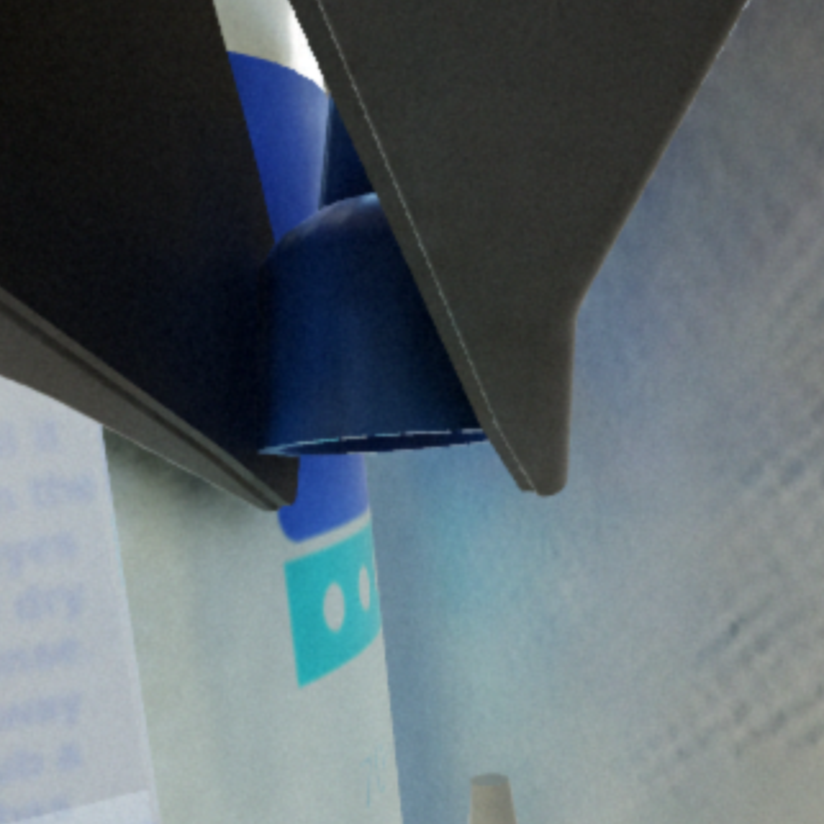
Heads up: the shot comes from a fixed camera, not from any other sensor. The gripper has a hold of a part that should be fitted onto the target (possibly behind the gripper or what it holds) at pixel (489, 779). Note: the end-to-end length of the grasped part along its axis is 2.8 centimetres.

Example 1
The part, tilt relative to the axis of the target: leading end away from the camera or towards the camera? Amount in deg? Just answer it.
towards, 7 degrees
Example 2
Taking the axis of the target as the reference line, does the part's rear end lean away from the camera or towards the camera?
away
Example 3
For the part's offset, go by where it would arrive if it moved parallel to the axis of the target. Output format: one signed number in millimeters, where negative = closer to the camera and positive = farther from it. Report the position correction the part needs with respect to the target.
-1
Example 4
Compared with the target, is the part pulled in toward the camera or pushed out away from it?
Pushed out
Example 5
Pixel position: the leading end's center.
(389, 443)
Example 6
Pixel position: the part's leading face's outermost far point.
(392, 451)
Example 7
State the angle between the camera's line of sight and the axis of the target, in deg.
71 degrees
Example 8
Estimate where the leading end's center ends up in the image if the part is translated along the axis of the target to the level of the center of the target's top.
(421, 779)
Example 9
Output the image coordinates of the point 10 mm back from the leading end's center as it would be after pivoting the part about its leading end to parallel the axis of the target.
(375, 306)
